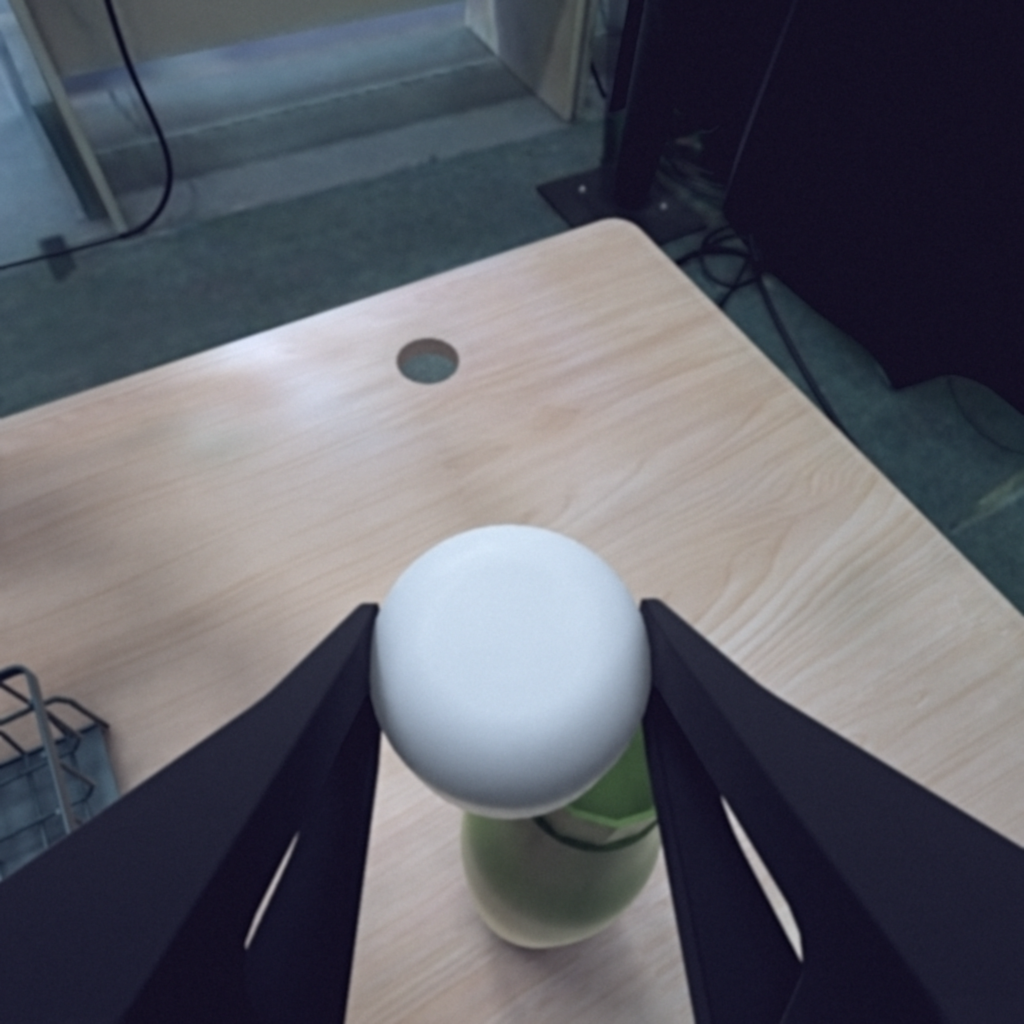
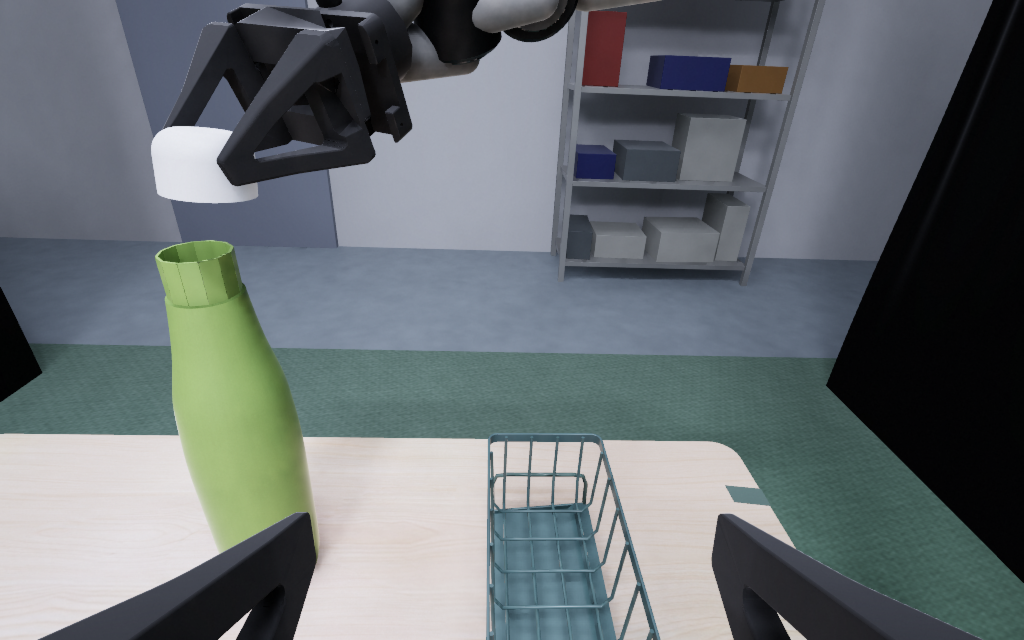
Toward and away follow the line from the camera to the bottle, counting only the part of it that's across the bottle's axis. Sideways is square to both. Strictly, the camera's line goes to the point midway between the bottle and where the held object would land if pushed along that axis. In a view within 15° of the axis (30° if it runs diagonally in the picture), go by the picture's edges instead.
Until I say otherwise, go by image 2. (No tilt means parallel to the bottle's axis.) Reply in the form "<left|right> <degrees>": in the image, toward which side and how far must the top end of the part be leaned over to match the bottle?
left 6.3
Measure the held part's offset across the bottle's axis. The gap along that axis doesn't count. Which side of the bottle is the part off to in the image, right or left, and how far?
Right, 12.9 mm
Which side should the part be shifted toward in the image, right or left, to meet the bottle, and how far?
Left, 12.9 mm
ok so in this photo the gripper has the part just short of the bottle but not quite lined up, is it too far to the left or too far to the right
too far to the right
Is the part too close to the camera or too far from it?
Too close
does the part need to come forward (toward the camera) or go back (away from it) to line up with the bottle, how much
back, 20.1 mm
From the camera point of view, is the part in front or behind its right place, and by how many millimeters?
In front, 20.1 mm
